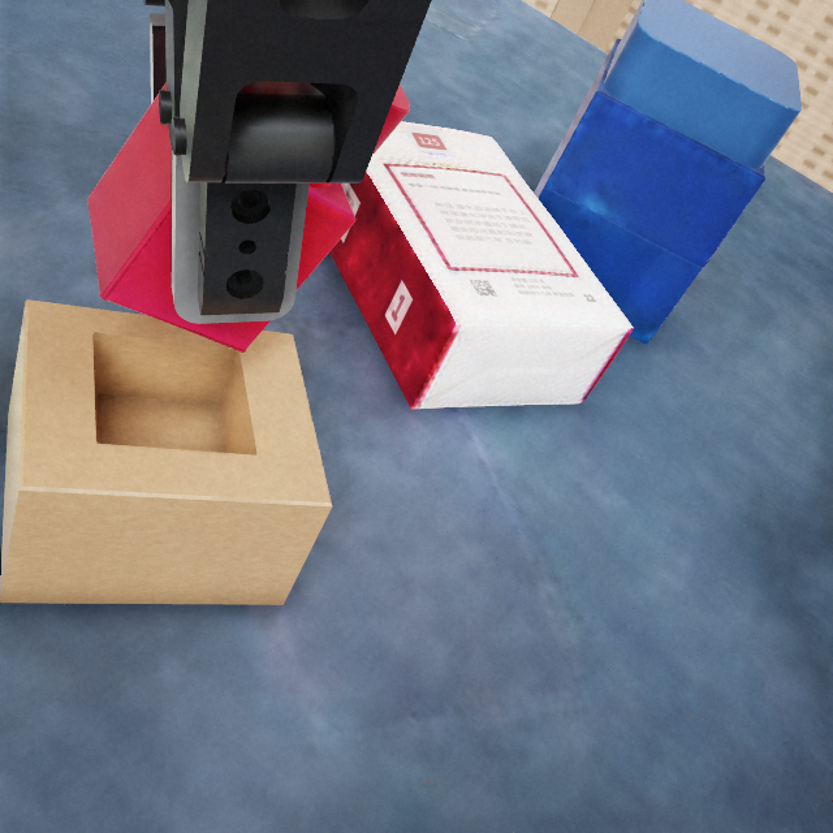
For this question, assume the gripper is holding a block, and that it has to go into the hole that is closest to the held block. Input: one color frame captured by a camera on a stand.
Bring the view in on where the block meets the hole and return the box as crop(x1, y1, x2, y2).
crop(0, 140, 460, 600)
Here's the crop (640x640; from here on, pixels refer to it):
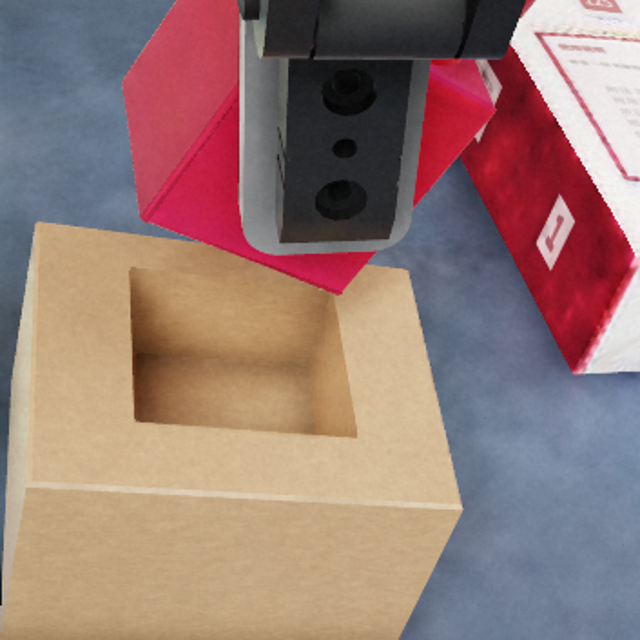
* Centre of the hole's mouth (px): (241, 350)
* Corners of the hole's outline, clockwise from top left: (129, 266), (333, 291), (358, 438), (134, 421)
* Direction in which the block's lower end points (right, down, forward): [-0.64, 0.63, 0.44]
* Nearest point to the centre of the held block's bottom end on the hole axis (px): (275, 240)
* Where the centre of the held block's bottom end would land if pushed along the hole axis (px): (201, 300)

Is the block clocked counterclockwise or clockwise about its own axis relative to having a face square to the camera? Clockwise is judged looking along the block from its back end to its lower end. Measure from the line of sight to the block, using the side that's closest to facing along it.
Counterclockwise

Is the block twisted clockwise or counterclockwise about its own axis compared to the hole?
Counterclockwise

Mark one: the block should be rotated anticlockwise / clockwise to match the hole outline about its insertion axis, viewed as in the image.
clockwise

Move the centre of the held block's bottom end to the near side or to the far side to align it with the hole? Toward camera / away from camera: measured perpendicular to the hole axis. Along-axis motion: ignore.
Near side

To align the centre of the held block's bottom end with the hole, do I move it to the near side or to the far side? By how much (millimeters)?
8.7 mm to the near side

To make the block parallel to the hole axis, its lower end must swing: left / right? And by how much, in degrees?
18 deg right

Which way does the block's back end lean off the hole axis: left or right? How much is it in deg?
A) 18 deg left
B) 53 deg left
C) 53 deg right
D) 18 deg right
D

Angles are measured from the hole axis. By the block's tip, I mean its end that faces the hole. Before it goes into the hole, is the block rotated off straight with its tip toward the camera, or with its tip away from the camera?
It's rotated with its tip toward the camera.

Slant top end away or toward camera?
toward
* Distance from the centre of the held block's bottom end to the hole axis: 11.7 mm
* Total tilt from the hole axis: 19 deg
